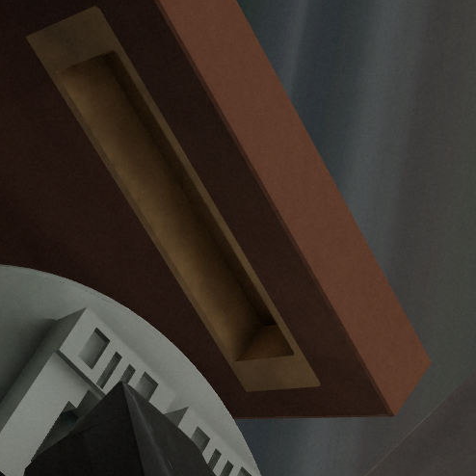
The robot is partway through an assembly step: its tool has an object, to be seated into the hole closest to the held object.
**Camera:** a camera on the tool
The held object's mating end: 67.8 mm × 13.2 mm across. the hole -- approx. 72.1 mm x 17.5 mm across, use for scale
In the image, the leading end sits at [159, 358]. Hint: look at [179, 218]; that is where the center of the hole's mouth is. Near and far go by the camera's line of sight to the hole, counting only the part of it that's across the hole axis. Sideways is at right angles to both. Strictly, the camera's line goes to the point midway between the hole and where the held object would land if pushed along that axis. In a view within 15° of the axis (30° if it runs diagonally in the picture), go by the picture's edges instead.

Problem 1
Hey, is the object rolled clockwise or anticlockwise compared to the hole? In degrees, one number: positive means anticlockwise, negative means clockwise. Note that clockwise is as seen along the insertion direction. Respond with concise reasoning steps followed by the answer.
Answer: Across its leading end, its midline runs from [113, 311] to [204, 403]
Matched to the hole, that would run from [119, 309] to [197, 404]
So it's rolled about 8° anticlockwise
=> 8
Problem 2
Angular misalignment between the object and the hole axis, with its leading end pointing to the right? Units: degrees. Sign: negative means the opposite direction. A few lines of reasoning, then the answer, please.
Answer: Leading end at [159, 358]
10 mm back along its center line: [135, 400]
If it were straight, that would be at [127, 394]
The difference has a component of 8.9 px to the right
At about 5.8 px/mm, that's 8.9 / 5.8 = 1.5 mm
Its rear end leans asin(1.5 / 10) = 9° that way, so its leading end points to the left
=> -9
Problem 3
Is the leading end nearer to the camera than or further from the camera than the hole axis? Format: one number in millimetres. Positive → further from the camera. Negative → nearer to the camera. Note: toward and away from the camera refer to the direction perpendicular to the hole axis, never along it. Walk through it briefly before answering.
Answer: Leading end at [159, 358], hole at [179, 218]
Gap along the axis ≈ 31.8 mm
Pushed straight in, it lands at [252, 253]
Its miss has a component of 23.3 px nearer to the camera
Scale that way ≈ 3.31 px/mm
Offset = 23.3 / 3.31 = 7.0 mm
=> -7.0
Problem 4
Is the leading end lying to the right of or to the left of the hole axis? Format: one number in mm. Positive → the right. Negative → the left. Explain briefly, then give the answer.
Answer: Leading end at [159, 358], hole at [179, 218]
Gap along the axis ≈ 31.8 mm
Pushed straight in, it lands at [252, 253]
Its miss has a component of 77.6 px to the right
Scale that way ≈ 5.14 px/mm
Offset = 77.6 / 5.14 = 15.1 mm
=> 15.1
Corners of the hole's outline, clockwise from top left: [55, 72], [112, 46], [296, 357], [234, 361]
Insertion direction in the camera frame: [0.59, -0.63, 0.50]
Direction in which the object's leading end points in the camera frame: [0.46, -0.72, 0.52]
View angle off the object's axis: 57 degrees
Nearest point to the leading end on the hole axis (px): [83, 316]
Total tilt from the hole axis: 9 degrees
